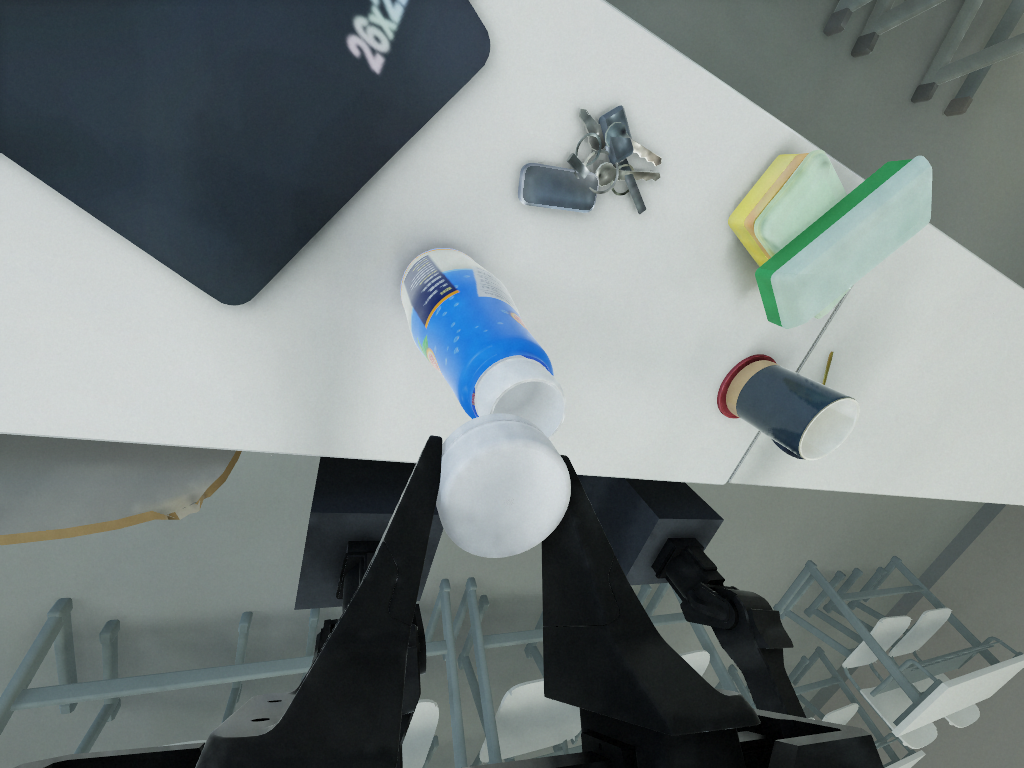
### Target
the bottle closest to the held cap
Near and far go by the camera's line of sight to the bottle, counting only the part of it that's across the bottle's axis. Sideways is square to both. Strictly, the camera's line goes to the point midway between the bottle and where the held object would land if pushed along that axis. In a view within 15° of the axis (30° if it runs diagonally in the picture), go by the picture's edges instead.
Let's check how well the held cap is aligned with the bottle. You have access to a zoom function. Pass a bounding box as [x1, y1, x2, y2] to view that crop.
[350, 220, 660, 530]
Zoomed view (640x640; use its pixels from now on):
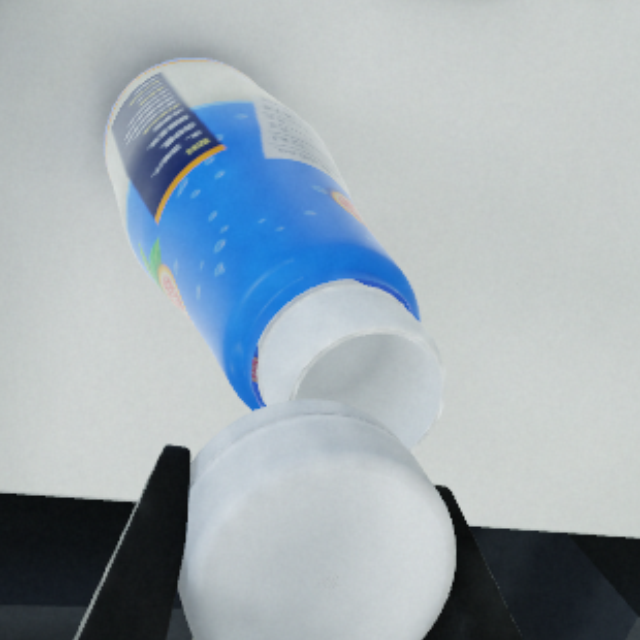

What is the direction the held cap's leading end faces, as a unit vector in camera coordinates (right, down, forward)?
[-0.27, -0.29, 0.92]

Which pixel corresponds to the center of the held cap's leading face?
(296, 513)

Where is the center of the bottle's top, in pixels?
(367, 403)

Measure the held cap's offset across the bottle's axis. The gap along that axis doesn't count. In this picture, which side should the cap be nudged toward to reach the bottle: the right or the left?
It should be nudged toward the right.

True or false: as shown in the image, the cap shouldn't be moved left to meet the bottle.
True

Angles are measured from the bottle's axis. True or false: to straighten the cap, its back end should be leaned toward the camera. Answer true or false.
false

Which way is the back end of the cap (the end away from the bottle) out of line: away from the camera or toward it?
Toward it

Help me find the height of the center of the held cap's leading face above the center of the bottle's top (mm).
19.9

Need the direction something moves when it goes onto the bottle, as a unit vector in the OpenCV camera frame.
[-0.31, -0.44, 0.85]

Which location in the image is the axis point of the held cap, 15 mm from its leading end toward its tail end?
(319, 564)

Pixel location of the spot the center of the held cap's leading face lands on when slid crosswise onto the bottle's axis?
(408, 463)

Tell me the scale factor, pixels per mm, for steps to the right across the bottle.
5.3

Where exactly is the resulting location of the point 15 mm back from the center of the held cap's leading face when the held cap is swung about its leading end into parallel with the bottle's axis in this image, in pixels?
(324, 577)

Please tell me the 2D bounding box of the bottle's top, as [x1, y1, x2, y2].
[283, 323, 446, 476]

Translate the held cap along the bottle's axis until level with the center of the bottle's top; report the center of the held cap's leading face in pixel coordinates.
(267, 446)
